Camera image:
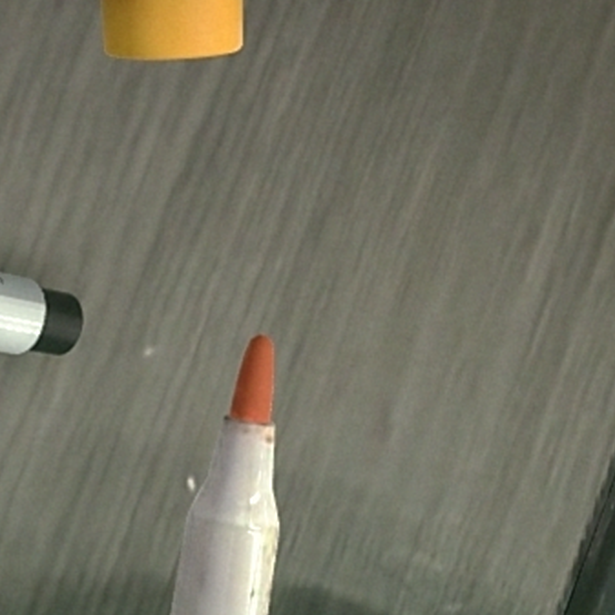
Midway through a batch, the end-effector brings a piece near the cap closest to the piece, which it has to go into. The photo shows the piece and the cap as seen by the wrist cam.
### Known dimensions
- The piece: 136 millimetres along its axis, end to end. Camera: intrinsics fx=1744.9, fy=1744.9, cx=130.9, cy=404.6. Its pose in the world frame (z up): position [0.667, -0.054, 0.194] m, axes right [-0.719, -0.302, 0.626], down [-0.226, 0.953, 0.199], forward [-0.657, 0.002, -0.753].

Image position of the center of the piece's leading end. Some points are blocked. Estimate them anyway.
(262, 334)

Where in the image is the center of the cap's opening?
(173, 51)

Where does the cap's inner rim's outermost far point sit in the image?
(174, 44)

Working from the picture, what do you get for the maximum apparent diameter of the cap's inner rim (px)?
117 px

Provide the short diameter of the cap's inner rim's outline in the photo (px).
14 px

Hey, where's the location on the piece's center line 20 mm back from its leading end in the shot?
(226, 562)

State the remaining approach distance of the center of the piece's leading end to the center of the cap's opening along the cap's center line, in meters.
0.0246 m

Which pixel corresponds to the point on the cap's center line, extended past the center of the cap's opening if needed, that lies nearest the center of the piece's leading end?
(183, 353)

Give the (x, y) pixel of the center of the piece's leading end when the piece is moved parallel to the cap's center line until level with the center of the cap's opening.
(256, 40)

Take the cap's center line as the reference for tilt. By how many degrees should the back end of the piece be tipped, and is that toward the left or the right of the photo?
10°, toward the right.

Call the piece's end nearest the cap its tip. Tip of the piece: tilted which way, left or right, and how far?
10° to the right

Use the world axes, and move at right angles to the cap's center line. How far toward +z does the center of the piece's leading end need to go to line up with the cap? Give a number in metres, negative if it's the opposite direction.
-0.0006

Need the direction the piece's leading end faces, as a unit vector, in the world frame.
[0.21, -0.98, 0.00]

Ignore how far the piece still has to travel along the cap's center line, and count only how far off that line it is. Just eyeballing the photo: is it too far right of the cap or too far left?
It's too far right.

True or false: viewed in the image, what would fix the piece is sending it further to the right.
False

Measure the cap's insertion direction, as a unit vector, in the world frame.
[0.45, -0.89, 0.02]

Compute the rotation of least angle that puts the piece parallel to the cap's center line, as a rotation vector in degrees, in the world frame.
[-1, 0, 15]

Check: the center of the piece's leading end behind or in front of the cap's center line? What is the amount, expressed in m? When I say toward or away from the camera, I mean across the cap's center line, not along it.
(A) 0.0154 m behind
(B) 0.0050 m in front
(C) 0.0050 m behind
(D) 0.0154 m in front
C

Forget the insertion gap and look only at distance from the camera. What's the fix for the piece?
Move it toward the camera.

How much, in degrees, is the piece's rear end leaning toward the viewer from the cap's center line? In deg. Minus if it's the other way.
10

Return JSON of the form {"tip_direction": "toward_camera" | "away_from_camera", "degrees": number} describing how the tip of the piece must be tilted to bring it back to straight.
{"tip_direction": "toward_camera", "degrees": 10}
